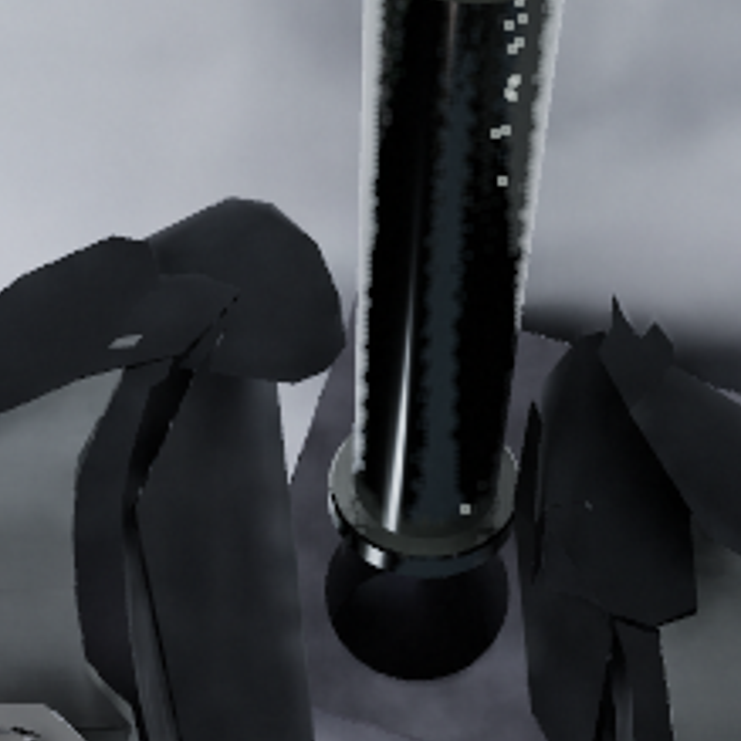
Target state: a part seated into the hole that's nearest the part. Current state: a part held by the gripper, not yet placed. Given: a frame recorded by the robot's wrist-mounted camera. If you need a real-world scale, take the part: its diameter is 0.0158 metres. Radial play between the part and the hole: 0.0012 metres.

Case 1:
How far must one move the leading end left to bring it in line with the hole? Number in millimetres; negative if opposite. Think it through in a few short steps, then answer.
Leading end at (424, 502), hole at (417, 589)
Gap along the axis ≈ 27.4 mm
Pushed straight in, it lands at (412, 588)
Its miss has a component of 5.1 px left
Scale that way ≈ 10.11 px/mm
Offset = 5.1 / 10.11 = 0.5 mm
=> -0.5
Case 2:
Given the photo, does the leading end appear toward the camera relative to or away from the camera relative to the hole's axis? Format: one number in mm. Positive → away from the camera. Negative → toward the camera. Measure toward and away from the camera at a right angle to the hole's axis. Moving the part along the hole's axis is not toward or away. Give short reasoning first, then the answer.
Leading end at (424, 502), hole at (417, 589)
Gap along the axis ≈ 27.4 mm
Pushed straight in, it lands at (412, 588)
Its miss has a component of 0.3 px away from the camera
Scale that way ≈ 9.8 px/mm
Offset = 0.3 / 9.8 = 0.0 mm
=> 0.0
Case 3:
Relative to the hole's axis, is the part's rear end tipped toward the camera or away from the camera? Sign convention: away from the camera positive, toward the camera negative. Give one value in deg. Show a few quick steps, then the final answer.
Leading end at (424, 502)
30 mm back along its center line: (444, 238)
If it were straight, that would be at (443, 359)
The difference has a component of 130.4 px away from the camera
At about 13.46 px/mm, that's 130.4 / 13.46 = 9.7 mm
Its rear end leans asin(9.7 / 30) = 19° that way, so its leading end points toward the camera
=> +19
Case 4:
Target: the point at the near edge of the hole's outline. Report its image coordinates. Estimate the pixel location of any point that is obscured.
(404, 680)
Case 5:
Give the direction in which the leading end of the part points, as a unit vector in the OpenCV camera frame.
[-0.07, 0.64, 0.77]
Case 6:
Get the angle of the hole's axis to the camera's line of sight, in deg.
15
